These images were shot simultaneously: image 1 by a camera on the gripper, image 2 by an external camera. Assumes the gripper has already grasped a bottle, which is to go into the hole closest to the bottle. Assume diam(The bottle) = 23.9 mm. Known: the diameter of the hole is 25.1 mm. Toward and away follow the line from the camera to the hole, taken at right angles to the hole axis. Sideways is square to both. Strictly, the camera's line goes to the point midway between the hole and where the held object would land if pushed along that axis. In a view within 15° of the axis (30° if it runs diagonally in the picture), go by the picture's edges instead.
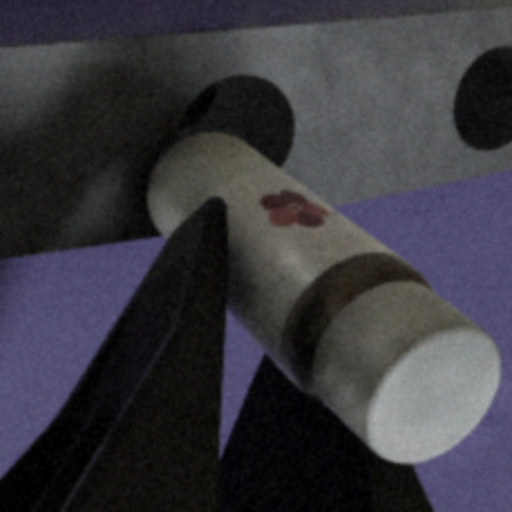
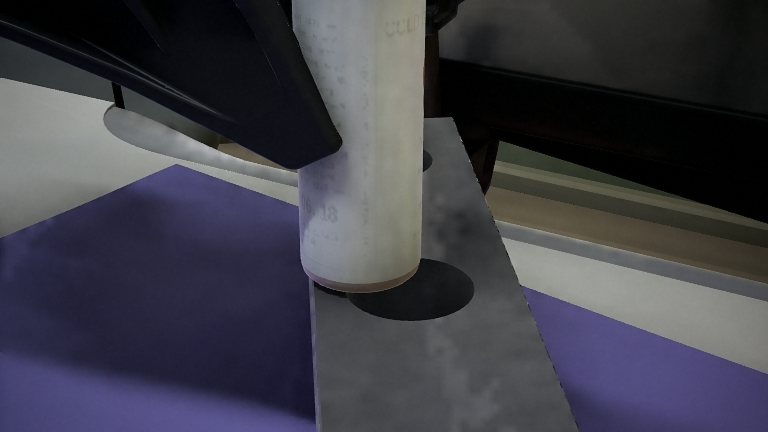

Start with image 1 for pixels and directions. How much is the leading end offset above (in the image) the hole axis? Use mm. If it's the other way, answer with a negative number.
-11.8
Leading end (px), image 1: (201,186)
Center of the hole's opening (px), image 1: (237,137)
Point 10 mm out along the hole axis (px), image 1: (259,154)
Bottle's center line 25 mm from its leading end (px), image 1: (257,238)
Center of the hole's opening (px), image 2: (409,287)
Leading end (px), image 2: (360,267)
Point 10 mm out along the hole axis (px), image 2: (410,241)
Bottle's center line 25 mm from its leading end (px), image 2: (360,151)
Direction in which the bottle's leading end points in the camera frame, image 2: [0.00, 0.90, 0.43]
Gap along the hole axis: 0.7 mm
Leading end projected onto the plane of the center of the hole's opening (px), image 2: (360,270)
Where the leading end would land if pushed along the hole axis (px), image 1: (200,185)
